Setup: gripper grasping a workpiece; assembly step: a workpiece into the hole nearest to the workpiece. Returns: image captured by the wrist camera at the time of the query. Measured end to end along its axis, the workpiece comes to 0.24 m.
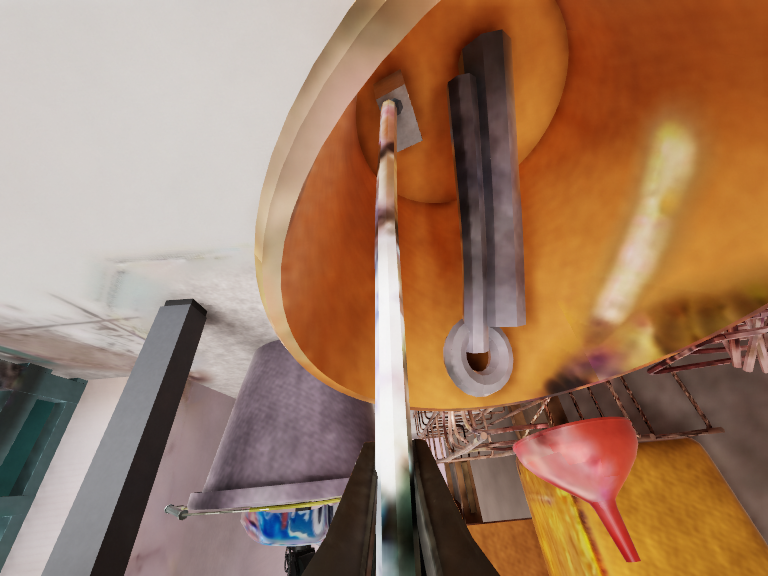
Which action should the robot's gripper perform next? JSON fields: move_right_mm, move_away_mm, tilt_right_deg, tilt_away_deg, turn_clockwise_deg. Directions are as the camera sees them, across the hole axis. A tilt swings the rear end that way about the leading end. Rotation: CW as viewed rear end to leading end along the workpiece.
{"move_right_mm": 3.7, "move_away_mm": 1.3, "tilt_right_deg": 5, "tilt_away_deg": -1, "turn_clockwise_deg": 0}
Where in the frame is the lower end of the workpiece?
[388, 108]
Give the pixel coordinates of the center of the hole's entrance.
[394, 107]
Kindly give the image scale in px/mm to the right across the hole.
1.5
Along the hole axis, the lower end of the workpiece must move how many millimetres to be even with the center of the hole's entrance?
1.3 mm
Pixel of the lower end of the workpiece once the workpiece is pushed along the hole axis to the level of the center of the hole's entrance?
[388, 107]
